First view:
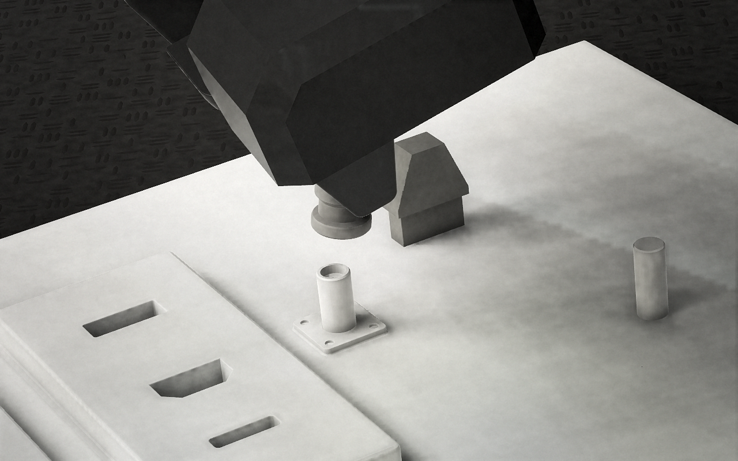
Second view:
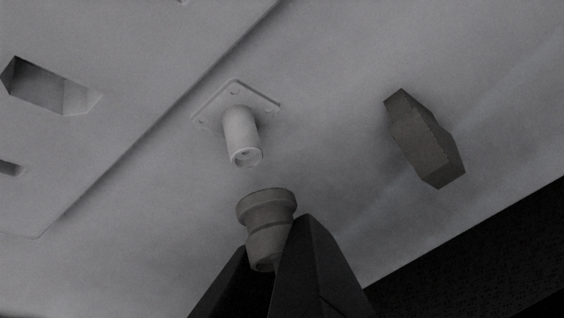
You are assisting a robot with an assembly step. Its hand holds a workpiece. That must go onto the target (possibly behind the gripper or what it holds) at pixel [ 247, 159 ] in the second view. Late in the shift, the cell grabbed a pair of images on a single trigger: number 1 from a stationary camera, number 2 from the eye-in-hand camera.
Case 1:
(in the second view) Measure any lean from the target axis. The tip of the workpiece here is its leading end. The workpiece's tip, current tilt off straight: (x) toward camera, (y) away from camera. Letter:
x
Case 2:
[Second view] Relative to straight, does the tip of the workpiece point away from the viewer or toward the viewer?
toward
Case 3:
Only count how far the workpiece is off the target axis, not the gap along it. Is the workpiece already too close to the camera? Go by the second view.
No
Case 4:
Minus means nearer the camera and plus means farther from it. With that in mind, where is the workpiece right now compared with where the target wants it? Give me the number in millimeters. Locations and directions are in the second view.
+3 mm
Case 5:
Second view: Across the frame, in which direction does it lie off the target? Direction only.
right
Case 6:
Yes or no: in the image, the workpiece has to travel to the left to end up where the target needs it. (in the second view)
Yes
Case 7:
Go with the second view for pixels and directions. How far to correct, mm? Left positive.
2 mm
